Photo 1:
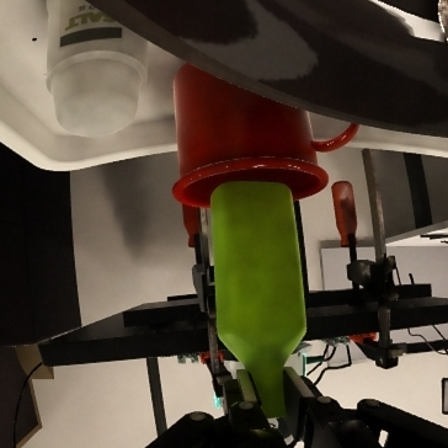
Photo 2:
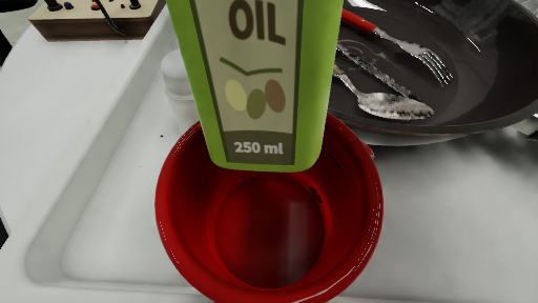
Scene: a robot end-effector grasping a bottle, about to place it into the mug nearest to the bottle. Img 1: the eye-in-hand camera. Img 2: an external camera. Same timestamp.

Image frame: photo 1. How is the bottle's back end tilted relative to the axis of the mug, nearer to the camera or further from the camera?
nearer
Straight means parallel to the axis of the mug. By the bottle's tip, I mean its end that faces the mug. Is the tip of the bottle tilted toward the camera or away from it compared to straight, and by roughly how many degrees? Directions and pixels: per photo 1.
Away from the camera, 16°
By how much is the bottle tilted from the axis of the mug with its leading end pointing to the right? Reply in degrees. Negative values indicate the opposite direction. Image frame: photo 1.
+1
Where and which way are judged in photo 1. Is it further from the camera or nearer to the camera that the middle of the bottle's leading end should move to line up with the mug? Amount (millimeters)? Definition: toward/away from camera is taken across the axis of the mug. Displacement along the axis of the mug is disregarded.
11.0 mm further
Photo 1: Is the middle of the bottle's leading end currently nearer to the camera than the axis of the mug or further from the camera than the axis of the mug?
nearer
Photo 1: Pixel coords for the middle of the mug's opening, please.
(251,191)
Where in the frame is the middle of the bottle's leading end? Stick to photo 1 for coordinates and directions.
(250,195)
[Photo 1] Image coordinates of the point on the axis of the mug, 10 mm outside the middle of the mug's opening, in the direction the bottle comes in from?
(253,207)
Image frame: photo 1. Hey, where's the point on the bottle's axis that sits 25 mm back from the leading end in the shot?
(254,235)
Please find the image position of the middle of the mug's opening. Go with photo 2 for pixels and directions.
(268,175)
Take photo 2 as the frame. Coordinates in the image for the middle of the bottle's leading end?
(265,146)
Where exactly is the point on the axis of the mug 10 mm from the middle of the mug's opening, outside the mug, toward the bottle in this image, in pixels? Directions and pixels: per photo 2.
(268,163)
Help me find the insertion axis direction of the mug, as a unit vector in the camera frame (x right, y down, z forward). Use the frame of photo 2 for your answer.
[-0.01, 0.54, 0.84]
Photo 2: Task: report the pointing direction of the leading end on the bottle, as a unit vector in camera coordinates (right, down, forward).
[0.04, 0.75, 0.66]
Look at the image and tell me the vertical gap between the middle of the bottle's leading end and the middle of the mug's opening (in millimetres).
5.3
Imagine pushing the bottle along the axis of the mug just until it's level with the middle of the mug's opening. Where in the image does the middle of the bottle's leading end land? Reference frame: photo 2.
(265,153)
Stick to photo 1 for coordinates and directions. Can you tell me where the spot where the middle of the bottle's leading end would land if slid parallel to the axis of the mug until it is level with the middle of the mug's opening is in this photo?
(249,186)
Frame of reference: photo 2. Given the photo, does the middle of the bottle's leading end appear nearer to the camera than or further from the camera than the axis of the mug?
further
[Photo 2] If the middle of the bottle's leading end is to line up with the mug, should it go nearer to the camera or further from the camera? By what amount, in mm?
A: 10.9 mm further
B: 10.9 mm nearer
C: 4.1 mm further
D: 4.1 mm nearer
B
